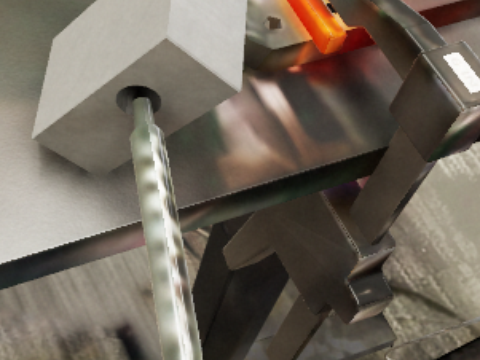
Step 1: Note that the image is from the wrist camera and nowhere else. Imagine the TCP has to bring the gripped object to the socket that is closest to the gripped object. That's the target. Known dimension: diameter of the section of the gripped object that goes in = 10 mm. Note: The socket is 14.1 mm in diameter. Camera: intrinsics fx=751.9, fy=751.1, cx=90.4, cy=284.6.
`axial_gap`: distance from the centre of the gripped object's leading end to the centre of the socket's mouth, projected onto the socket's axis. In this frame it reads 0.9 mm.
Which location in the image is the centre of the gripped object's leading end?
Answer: (141, 103)

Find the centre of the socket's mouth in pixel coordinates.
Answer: (138, 101)

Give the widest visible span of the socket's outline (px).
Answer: 46

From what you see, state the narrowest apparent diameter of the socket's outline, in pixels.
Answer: 31

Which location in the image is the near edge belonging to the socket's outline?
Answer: (140, 85)

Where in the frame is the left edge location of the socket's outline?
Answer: (115, 98)

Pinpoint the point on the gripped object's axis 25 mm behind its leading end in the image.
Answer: (151, 168)

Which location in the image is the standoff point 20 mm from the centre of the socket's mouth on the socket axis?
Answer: (131, 153)

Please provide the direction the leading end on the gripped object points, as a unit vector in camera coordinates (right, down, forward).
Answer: [-0.09, -0.87, 0.48]

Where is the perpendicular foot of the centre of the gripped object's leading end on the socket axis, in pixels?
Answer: (138, 103)

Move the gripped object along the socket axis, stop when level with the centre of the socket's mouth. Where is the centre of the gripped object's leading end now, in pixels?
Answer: (141, 101)

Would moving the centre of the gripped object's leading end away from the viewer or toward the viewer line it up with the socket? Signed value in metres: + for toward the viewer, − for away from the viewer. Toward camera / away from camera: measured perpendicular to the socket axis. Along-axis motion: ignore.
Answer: 0.000

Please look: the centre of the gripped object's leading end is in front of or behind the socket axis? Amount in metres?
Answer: 0.000 m

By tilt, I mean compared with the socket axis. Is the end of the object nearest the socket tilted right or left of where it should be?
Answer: left

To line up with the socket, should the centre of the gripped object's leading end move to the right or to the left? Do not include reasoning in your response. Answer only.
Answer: Left

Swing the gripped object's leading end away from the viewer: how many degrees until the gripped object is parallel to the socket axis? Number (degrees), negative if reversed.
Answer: -3

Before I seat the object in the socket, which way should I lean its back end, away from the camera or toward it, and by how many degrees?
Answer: Away from the camera, by 3 degrees.
